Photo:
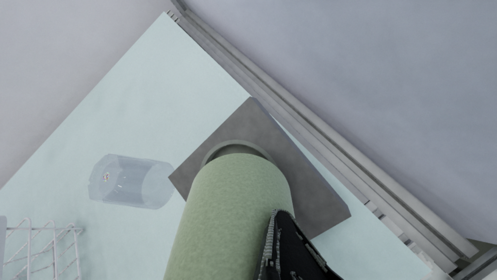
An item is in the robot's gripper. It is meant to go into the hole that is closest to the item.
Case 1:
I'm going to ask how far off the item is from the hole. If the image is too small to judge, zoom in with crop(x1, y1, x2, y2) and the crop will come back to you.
crop(130, 70, 340, 280)
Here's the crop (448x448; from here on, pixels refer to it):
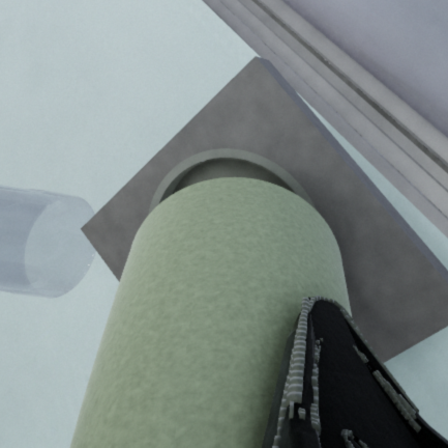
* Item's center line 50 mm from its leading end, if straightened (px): (169, 352)
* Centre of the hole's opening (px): (229, 244)
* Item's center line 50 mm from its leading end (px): (227, 385)
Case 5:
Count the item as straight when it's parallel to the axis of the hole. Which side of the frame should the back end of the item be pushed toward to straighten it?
Left
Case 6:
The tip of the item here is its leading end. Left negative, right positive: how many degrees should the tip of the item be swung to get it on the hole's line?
18°
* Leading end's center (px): (235, 276)
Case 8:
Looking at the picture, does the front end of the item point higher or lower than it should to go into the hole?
higher
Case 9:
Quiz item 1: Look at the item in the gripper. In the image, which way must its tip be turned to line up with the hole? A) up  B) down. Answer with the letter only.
B
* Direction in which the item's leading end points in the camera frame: [0.00, -0.28, 0.96]
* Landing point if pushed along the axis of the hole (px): (261, 246)
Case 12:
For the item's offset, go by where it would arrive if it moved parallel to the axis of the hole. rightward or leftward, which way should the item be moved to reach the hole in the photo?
leftward
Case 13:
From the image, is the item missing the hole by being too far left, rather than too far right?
No
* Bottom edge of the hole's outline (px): (230, 326)
